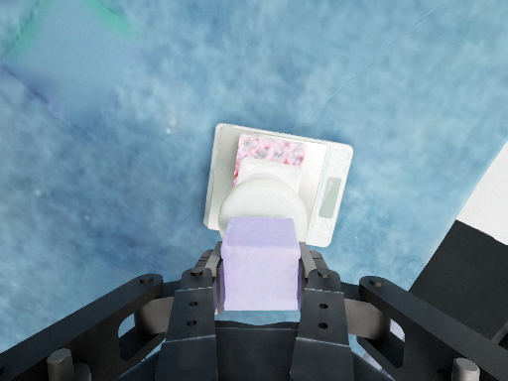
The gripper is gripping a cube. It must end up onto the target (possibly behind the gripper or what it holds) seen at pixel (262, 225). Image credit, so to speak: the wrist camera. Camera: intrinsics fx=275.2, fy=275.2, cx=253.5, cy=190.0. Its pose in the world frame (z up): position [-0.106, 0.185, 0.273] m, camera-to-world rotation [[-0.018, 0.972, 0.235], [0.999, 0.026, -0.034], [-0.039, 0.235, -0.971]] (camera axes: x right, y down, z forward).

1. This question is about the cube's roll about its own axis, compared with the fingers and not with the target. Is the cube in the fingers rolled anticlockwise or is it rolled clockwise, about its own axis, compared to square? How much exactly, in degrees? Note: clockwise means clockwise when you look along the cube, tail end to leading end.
anticlockwise, 1 deg

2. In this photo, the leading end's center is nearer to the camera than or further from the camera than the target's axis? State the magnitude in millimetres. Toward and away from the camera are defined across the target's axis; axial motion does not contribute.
further, 9.9 mm

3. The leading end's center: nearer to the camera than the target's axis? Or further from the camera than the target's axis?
further

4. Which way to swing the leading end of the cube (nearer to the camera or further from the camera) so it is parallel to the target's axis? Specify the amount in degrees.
further, 6 deg

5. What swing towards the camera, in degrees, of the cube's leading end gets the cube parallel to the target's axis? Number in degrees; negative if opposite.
-6

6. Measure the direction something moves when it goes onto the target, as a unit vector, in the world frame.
[0.00, 0.00, -1.00]

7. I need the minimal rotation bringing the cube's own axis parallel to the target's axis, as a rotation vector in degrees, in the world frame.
[0, -6, 0]

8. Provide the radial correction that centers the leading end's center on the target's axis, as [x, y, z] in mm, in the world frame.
[-9.9, 0.1, 0.0]

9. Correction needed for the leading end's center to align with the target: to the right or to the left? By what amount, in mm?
right, 0.1 mm

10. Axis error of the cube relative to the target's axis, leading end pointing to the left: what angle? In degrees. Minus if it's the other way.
0

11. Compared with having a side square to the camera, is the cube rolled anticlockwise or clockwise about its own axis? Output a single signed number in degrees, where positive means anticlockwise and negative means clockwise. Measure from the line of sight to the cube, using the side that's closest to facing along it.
2
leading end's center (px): (261, 243)
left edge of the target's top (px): (221, 224)
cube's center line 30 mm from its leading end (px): (261, 274)
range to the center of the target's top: 16.7 cm
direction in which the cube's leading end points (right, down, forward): [0.04, -0.34, 0.94]
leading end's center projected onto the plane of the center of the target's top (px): (261, 241)
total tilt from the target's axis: 6 deg
